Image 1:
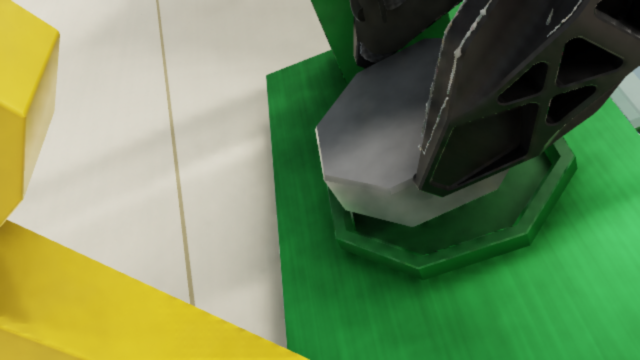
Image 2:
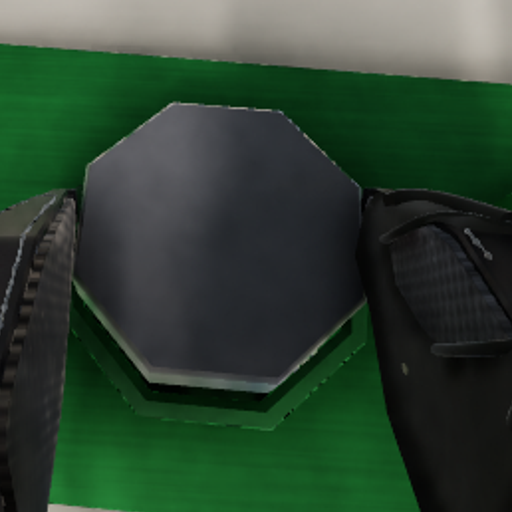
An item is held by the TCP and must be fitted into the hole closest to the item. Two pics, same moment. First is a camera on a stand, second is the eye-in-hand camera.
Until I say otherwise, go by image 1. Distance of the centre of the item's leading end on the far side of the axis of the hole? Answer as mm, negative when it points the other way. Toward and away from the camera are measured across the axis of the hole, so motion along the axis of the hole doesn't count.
-0.6
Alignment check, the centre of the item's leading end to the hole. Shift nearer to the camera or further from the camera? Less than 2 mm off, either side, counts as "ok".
ok
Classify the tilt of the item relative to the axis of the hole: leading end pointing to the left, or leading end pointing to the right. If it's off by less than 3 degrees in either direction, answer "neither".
right
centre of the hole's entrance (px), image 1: (439, 165)
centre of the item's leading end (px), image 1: (430, 144)
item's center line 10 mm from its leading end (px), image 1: (412, 112)
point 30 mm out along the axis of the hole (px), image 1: (403, 60)
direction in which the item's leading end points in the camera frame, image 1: [0.47, 0.65, 0.60]
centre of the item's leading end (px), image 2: (214, 251)
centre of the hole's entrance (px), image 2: (214, 262)
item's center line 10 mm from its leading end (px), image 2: (220, 232)
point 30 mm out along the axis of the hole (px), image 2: (229, 226)
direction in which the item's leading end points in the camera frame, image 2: [-0.01, 0.43, 0.90]
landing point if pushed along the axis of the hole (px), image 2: (211, 259)
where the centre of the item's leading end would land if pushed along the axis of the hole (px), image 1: (438, 167)
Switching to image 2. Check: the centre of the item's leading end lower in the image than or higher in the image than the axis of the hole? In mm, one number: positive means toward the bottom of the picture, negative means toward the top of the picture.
-0.6
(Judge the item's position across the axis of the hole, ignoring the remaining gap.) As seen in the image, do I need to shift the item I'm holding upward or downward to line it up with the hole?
downward
